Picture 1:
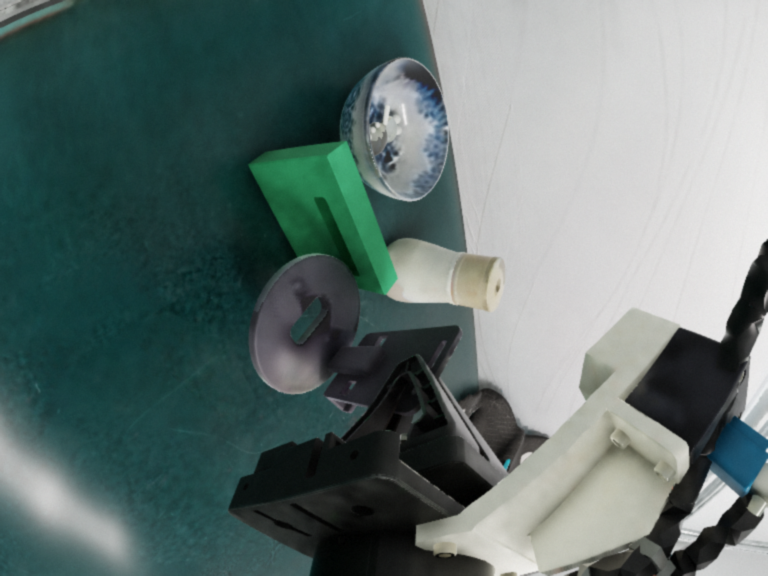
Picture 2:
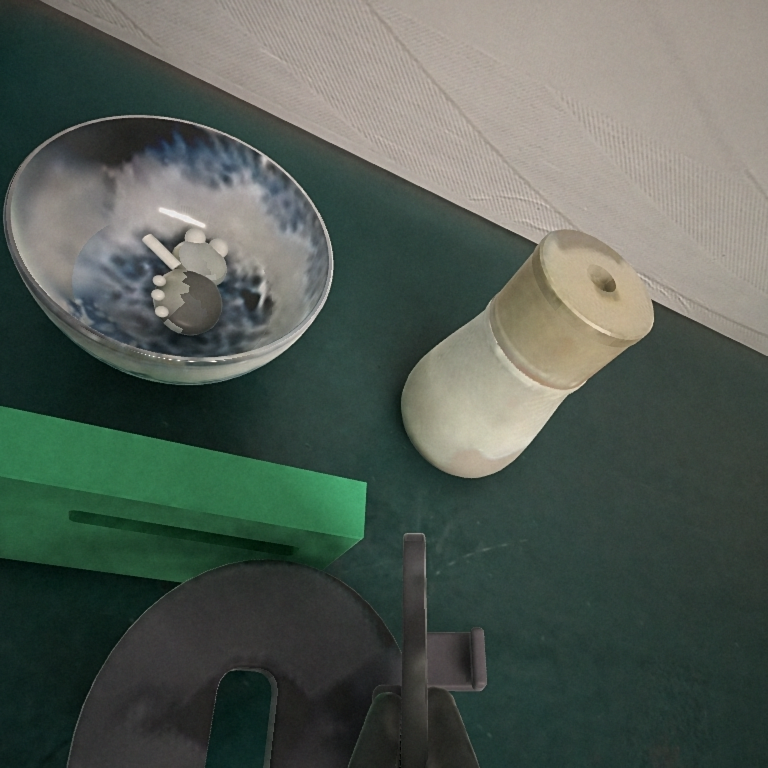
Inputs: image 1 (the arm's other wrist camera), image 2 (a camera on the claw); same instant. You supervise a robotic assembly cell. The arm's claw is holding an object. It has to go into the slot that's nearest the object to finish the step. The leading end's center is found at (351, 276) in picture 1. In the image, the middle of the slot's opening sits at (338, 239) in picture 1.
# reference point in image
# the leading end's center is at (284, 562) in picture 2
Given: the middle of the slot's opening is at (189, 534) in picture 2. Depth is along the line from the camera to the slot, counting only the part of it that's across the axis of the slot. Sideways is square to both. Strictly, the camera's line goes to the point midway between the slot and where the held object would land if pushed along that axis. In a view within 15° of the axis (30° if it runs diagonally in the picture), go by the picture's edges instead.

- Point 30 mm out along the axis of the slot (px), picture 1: (308, 271)
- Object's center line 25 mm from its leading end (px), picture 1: (329, 303)
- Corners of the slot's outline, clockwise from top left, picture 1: (312, 197), (324, 197), (360, 277), (349, 274)
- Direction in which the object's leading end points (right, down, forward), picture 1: [0.51, -0.69, 0.51]
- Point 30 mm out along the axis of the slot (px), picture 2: (163, 651)
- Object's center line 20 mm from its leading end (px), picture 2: (276, 636)
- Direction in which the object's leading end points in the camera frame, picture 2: [0.02, -0.84, 0.55]
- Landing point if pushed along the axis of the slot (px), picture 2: (286, 548)
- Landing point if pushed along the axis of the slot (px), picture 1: (354, 272)
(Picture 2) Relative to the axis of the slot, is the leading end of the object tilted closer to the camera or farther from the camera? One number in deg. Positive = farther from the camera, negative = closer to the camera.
0
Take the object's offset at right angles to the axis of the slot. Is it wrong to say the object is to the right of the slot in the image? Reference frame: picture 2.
No
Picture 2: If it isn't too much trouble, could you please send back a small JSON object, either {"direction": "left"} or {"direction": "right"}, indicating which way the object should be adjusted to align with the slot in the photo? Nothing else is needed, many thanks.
{"direction": "left"}
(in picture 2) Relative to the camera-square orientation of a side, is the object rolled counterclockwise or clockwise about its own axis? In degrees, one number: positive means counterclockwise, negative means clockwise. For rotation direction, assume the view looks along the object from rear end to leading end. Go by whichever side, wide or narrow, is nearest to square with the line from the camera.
-15
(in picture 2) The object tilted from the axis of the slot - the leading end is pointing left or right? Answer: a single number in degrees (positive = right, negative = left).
-1
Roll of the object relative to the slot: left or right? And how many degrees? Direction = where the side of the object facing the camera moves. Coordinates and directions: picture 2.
1° right
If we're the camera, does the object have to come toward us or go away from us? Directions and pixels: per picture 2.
toward us
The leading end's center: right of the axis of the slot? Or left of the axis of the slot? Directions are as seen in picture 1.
Right
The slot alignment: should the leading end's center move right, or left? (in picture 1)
Left
